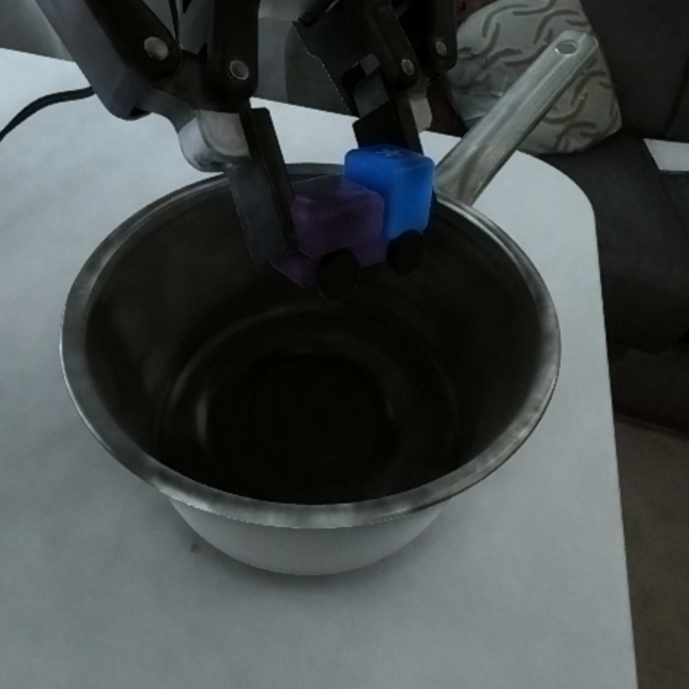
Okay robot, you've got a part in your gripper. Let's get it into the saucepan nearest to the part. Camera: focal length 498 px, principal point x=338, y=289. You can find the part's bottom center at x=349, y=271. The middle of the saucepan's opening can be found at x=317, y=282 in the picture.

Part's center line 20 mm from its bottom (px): x=353, y=211
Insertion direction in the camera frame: [-0.05, 0.72, 0.69]
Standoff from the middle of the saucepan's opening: 8.4 mm
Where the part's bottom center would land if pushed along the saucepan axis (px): x=347, y=290
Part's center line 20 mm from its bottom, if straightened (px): x=354, y=219
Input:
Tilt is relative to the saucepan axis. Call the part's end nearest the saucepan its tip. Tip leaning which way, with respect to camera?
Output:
Toward the camera.
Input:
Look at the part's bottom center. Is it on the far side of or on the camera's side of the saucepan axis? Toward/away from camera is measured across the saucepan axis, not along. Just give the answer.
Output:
Camera's side
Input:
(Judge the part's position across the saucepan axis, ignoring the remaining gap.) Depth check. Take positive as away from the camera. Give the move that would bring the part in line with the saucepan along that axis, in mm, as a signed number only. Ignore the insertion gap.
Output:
+3.1
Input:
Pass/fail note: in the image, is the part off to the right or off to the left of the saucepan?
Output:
Off to the right
